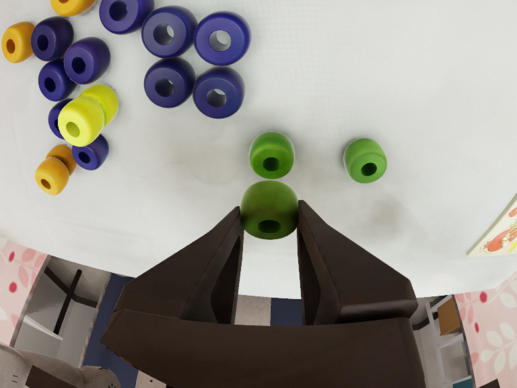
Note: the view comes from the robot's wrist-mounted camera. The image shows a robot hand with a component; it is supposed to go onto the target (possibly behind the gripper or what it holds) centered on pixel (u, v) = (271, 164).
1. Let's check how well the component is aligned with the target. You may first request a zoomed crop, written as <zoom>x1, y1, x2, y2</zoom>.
<zoom>190, 90, 360, 260</zoom>
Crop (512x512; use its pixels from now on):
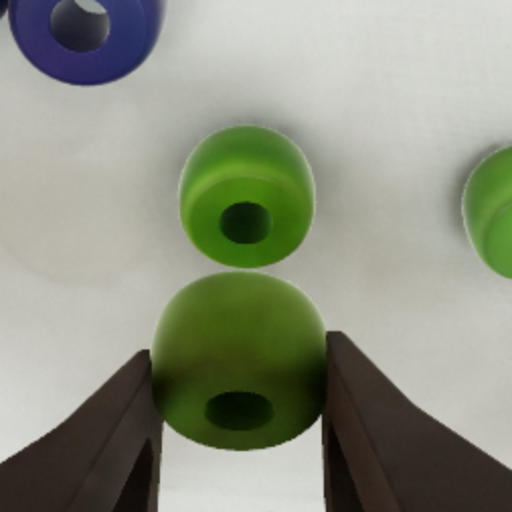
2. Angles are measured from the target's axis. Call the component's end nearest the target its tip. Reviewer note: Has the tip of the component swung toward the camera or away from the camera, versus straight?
The tip has swung 5° toward the camera.
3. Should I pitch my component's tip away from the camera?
Yes.
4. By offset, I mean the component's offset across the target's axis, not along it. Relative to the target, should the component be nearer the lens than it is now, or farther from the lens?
Farther
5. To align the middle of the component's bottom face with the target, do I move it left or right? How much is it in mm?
0.5 mm right
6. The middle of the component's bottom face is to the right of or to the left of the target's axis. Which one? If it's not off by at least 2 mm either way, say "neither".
neither
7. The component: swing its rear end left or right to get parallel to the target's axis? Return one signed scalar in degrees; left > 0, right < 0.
1
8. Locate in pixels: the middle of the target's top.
(246, 224)
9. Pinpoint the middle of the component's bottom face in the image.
(241, 318)
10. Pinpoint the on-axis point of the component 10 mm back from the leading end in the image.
(240, 367)
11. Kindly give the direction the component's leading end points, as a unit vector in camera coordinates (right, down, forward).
[0.04, -0.75, 0.66]
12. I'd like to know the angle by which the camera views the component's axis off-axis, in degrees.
49
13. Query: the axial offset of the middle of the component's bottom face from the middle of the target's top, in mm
31.4
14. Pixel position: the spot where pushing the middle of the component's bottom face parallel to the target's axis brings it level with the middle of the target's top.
(244, 206)
